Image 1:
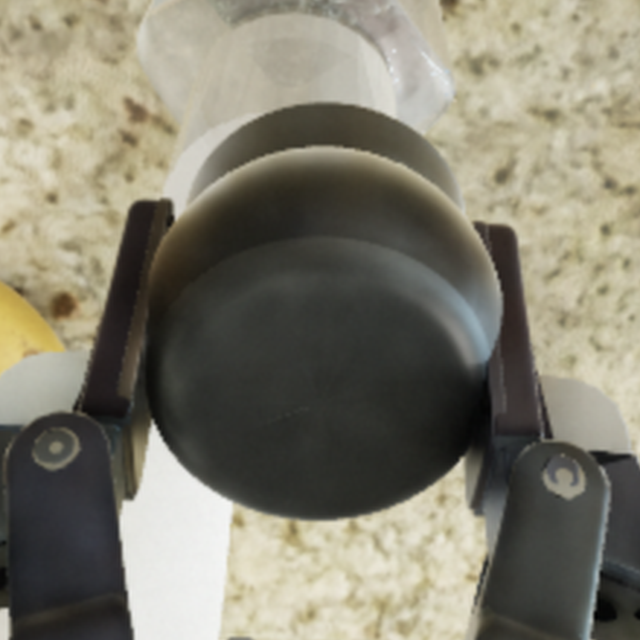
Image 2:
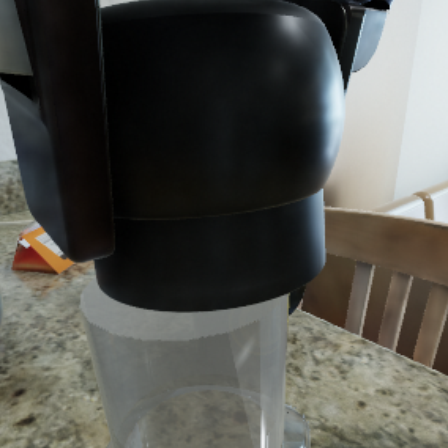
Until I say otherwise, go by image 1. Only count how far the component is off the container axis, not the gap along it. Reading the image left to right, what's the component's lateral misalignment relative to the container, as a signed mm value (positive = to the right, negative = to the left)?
+7.3 mm

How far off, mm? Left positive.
-7.3 mm

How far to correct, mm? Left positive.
7.3 mm

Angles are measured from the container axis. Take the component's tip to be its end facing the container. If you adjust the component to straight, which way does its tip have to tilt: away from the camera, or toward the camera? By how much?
Toward the camera, 3.2 degrees
